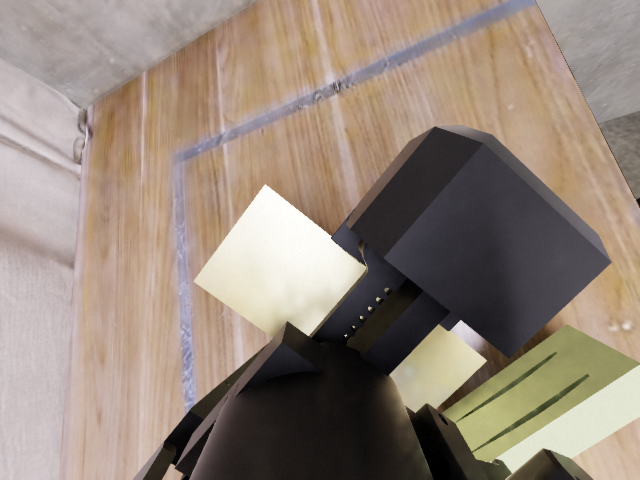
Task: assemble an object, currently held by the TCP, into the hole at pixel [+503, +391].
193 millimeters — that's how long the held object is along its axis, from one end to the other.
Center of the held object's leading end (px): [446, 398]
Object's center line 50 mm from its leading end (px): [395, 360]
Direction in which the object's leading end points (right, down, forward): [0.78, 0.61, 0.11]
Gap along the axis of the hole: 0.0078 m
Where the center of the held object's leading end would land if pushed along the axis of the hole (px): [453, 405]
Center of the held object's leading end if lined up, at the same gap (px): [496, 383]
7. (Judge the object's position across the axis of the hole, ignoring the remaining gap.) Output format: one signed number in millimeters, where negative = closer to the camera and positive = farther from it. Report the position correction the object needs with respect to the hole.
-16.2
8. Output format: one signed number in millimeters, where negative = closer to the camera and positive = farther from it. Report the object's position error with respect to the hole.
16.2
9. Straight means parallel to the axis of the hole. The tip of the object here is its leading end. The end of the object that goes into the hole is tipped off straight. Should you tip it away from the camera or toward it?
toward
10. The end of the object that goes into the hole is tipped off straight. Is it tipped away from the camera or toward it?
away
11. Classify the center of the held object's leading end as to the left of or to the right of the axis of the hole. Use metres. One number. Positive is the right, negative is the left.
-0.0324
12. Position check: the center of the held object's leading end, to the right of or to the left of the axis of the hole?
Left
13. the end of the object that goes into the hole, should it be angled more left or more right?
left
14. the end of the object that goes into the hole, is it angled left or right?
right
